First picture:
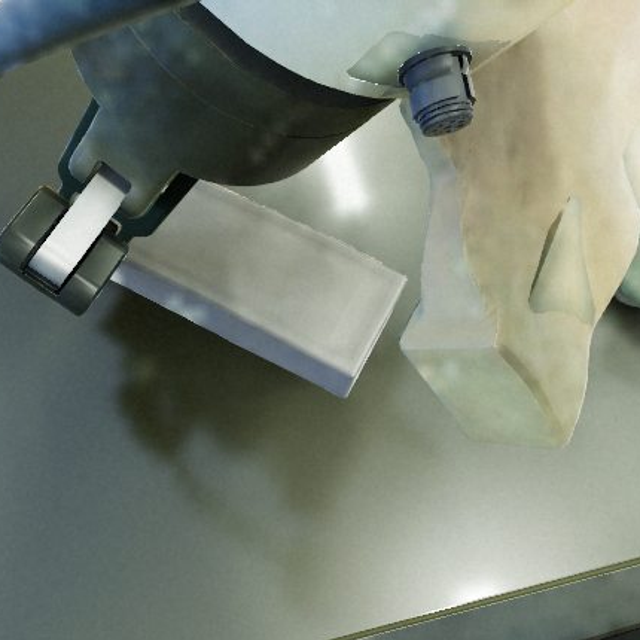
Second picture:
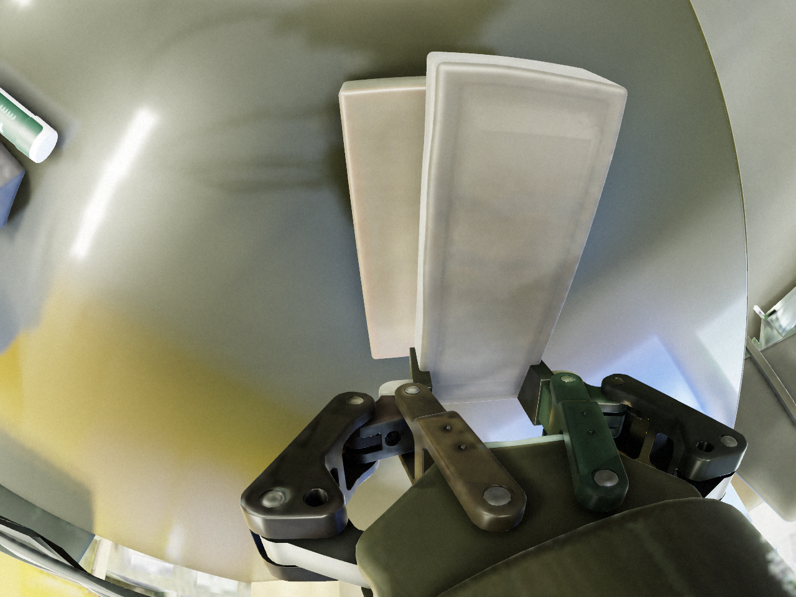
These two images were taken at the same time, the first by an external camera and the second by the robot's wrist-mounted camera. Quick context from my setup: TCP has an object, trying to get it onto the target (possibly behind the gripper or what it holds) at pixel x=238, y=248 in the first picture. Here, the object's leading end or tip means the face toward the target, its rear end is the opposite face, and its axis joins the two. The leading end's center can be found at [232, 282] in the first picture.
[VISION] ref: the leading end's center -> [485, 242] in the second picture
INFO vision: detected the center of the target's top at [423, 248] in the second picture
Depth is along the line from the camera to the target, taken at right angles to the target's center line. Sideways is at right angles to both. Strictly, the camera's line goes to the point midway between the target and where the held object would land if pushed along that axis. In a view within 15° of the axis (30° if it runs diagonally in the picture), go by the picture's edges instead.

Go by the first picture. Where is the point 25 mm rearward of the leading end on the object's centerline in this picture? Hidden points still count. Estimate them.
[229, 251]

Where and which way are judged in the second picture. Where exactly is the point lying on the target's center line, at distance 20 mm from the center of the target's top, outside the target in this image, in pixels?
[430, 279]

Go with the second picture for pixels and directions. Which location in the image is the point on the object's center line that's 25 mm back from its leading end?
[502, 289]

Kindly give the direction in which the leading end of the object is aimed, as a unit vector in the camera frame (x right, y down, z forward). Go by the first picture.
[-0.05, 0.37, 0.93]

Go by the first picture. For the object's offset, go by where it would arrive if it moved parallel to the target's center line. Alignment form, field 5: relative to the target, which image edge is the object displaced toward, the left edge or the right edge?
Left edge

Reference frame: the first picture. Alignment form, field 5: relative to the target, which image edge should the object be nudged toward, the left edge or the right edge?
Right edge

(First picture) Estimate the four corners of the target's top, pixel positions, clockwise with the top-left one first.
[144, 148], [385, 260], [339, 356], [86, 234]

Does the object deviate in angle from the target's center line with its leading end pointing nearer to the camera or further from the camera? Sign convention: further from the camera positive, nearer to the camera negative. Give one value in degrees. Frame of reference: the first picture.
-3.9

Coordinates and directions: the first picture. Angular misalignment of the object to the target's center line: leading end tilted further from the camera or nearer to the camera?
nearer

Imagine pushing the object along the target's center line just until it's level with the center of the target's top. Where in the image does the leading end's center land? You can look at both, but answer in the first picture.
[232, 293]

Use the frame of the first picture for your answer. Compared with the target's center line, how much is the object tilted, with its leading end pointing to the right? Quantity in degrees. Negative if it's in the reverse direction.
2.0

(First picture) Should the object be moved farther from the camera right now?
Yes

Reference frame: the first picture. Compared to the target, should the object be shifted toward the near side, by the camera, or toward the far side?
Toward the far side, 22.4 mm.

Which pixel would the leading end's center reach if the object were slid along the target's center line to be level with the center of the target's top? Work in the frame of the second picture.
[477, 227]

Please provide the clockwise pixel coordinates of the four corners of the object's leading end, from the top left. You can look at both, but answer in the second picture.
[424, 50], [585, 68], [512, 354], [413, 358]

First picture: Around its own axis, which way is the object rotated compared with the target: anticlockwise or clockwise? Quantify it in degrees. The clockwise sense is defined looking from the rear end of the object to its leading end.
clockwise, 2.8 degrees

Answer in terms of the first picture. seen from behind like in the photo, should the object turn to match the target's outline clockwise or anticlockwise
anticlockwise
